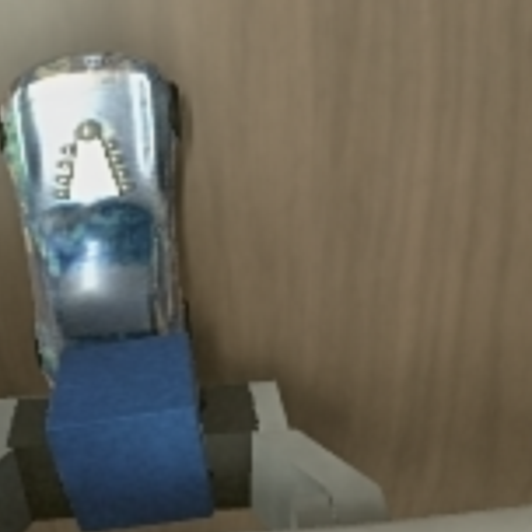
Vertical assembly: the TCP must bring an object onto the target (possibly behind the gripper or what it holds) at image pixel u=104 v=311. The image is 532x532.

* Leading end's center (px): (135, 393)
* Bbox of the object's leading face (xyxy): [58, 329, 205, 450]
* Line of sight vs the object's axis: 34.9°
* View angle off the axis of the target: 28.2°
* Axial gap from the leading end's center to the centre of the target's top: 3.0 mm
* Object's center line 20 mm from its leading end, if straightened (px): (135, 458)
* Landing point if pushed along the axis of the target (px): (135, 385)
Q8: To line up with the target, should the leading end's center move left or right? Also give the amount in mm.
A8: Left, 6.6 mm
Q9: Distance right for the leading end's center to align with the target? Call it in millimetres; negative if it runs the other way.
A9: -6.6
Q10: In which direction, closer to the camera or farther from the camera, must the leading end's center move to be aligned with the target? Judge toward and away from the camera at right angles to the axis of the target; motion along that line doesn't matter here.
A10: Closer
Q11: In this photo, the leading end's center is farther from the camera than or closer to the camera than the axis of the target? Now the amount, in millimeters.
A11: Farther, 16.5 mm
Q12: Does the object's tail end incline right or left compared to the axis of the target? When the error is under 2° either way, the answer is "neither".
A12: neither
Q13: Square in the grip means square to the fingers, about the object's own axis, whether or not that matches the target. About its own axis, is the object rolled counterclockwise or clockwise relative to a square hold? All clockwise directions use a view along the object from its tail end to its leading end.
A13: Counterclockwise
